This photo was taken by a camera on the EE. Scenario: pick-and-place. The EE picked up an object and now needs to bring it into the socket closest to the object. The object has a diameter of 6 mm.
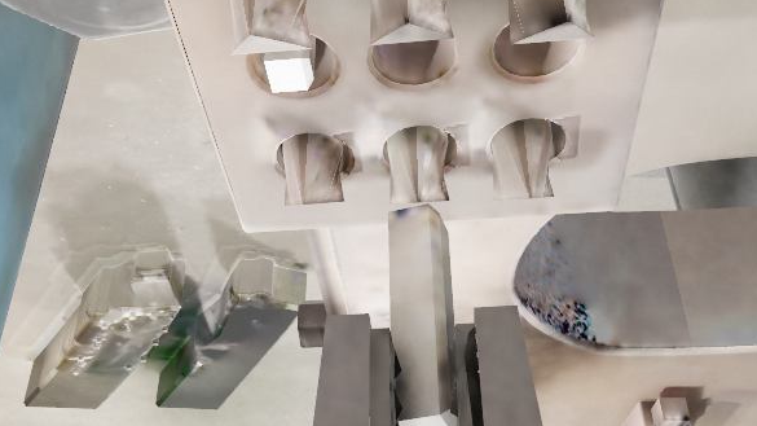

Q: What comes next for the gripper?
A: It's lined up and straight, so guide it straight in.

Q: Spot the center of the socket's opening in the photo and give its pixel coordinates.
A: (414, 58)

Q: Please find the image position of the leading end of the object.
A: (419, 221)

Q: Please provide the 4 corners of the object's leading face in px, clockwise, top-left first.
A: (388, 212), (436, 201), (450, 230), (403, 239)

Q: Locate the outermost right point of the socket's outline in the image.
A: (457, 56)

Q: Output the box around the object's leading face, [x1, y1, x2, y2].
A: [388, 201, 450, 239]

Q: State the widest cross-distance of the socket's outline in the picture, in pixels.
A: 86 px

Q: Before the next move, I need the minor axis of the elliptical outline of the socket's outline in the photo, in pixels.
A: 63 px

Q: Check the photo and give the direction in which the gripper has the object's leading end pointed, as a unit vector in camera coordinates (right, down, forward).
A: [-0.02, -0.80, 0.59]

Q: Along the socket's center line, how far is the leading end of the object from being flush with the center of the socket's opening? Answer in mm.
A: 28 mm

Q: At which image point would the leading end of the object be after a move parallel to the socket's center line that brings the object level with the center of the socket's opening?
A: (412, 57)

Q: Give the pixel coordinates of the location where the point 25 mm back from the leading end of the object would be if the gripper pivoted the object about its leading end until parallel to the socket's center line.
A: (428, 414)
